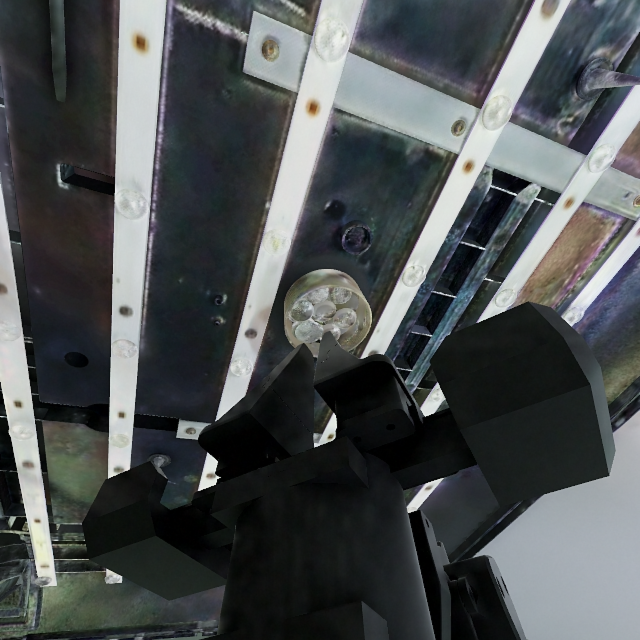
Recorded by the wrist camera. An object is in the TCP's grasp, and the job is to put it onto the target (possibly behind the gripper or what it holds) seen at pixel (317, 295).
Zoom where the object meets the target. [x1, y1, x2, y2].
[230, 270, 330, 370]
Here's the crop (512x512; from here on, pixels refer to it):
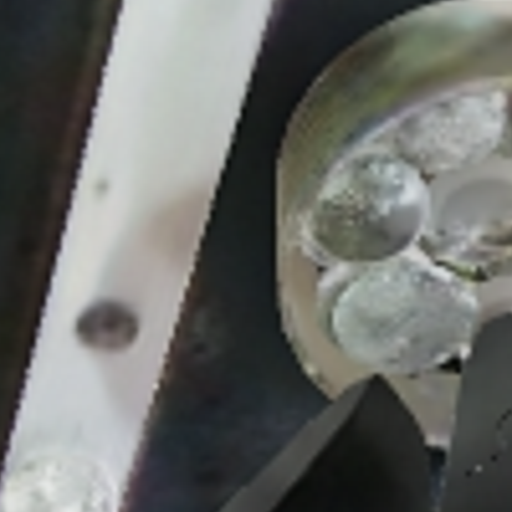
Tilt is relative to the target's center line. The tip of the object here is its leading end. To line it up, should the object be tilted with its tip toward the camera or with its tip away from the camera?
Tilt it 11° with its tip away from the camera.
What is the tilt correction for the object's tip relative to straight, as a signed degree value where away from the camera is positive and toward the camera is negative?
+11°
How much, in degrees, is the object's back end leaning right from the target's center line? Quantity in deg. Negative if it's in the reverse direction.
-3
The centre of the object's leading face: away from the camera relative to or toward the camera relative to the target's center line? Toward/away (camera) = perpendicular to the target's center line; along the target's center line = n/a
away
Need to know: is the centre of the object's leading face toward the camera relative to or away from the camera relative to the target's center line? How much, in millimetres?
away, 3.8 mm
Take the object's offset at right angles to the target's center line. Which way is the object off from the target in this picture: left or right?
left
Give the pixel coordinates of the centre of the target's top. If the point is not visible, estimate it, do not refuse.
[446, 130]
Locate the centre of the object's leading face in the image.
[404, 311]
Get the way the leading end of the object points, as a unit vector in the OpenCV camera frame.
[-0.13, -0.72, 0.68]
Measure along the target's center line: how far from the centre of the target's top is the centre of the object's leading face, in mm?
28.0 mm
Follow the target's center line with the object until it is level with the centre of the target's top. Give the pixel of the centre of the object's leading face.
[377, 173]
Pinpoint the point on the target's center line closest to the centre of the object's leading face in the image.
[482, 265]
